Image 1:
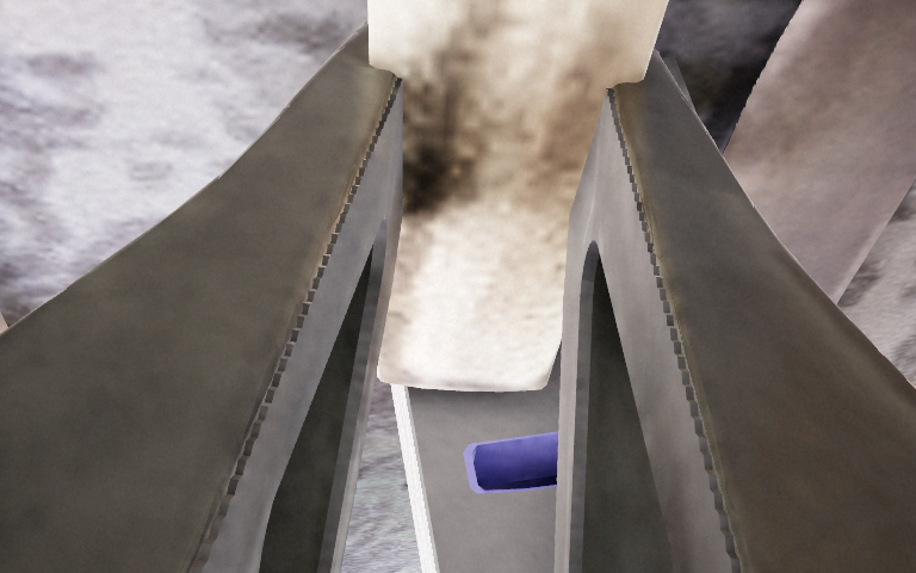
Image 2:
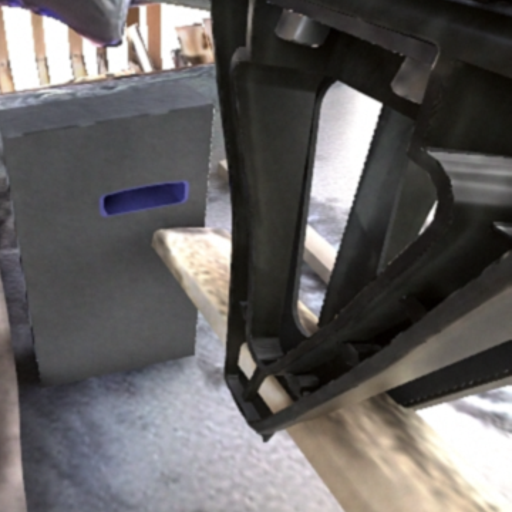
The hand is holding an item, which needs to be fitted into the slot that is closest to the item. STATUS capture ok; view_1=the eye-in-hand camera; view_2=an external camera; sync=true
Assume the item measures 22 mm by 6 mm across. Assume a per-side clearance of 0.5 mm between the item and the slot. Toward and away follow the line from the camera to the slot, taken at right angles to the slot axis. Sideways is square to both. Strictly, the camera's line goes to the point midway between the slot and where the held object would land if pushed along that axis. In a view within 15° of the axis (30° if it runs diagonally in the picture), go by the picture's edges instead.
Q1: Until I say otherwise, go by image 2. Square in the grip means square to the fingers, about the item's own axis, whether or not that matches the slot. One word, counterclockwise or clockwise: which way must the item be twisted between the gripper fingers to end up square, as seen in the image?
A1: clockwise
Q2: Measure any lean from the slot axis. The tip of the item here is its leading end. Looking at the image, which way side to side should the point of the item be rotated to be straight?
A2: Right
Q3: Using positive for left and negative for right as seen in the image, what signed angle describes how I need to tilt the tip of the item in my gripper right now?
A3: -2.9°
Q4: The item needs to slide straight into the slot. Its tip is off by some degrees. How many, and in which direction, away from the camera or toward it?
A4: 2.3 degrees, away from the camera.
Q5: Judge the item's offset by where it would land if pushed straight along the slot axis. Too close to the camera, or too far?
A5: Too far.
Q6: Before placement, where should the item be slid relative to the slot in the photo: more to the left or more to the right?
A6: It should be slid more to the left.
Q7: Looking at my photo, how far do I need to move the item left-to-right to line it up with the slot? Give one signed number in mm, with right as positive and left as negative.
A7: -3.5 mm
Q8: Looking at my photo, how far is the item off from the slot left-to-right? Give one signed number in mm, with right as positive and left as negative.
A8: +3.5 mm
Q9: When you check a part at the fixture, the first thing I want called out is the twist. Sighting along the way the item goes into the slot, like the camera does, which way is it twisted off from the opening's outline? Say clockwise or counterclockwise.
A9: clockwise
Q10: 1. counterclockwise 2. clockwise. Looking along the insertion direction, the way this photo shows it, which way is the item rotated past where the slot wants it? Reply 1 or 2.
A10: 2
